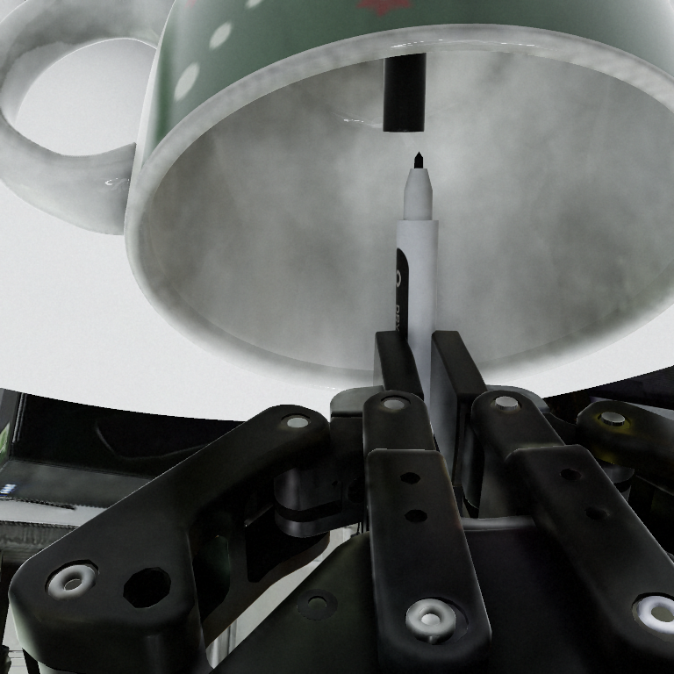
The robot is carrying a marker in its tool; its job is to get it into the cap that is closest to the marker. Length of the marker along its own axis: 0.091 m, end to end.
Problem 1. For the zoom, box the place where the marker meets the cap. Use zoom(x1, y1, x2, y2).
zoom(350, 90, 540, 280)
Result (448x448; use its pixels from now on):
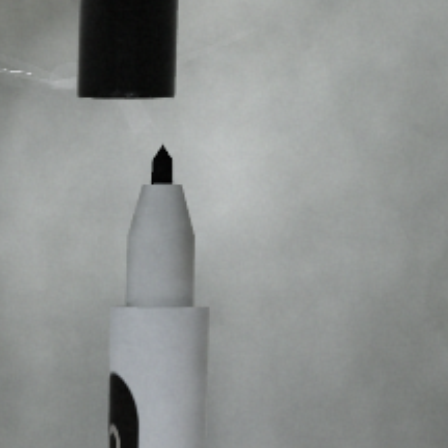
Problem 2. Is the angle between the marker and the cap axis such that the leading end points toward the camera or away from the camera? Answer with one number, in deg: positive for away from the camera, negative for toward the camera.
+5
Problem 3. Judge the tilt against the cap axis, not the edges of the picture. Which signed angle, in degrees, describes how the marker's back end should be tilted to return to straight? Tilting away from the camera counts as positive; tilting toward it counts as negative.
+5°
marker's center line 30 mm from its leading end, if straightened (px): (153, 441)
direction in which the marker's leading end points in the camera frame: [0.00, -0.98, -0.19]
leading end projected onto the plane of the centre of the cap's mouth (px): (164, 96)
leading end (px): (162, 143)
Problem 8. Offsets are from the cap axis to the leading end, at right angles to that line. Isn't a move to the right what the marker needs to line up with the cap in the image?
No
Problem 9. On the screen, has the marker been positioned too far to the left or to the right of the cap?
It has been positioned too far to the right.
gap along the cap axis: 4.5 mm
